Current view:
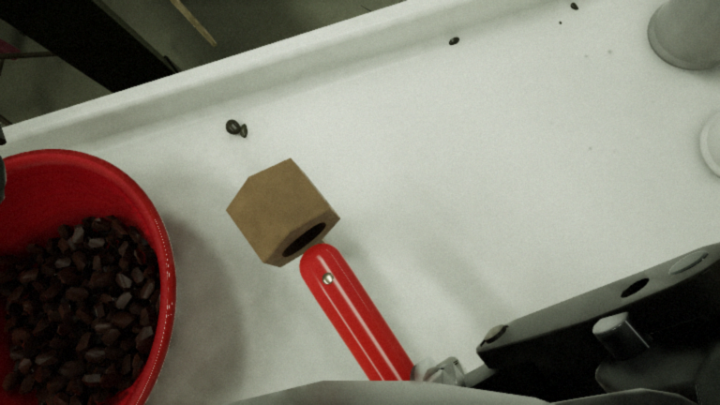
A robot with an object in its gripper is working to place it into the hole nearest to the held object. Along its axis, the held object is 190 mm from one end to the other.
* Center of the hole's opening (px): x=304, y=239
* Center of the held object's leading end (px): x=310, y=248
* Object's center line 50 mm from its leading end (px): x=382, y=358
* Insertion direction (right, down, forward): [-0.61, -0.74, 0.28]
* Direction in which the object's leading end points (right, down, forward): [-0.55, -0.71, 0.44]
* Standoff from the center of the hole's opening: 4.0 mm
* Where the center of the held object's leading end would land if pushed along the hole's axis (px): x=304, y=241
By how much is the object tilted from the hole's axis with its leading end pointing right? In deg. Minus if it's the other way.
3
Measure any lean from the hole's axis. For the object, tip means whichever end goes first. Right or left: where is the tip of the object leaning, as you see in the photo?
right
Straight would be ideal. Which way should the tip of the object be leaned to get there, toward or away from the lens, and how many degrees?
Toward the lens, 10°
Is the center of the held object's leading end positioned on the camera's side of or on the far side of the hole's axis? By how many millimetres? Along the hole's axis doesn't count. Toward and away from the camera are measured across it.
Far side, 1.7 mm
